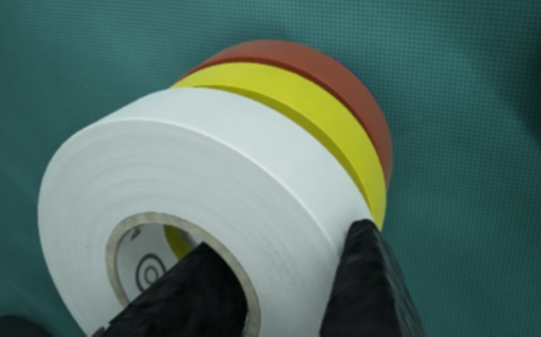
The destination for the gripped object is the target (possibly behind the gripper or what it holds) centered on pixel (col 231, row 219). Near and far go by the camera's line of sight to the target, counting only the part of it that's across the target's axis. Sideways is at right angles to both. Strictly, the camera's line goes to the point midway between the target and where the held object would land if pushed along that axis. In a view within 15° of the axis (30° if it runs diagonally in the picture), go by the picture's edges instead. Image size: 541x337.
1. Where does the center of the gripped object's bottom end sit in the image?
[220, 241]
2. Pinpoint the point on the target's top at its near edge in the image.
[306, 113]
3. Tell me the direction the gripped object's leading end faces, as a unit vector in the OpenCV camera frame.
[0.43, -0.39, 0.82]
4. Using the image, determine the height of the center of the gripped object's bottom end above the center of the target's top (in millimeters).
15.8 mm
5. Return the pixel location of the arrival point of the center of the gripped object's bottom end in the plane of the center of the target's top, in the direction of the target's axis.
[244, 207]
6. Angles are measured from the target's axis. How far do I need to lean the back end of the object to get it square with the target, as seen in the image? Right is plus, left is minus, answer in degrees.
4°
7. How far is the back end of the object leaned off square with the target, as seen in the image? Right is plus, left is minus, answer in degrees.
-4°
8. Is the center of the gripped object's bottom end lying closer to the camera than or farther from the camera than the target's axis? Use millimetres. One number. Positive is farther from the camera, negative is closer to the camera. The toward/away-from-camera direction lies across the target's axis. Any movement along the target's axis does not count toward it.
-5.8
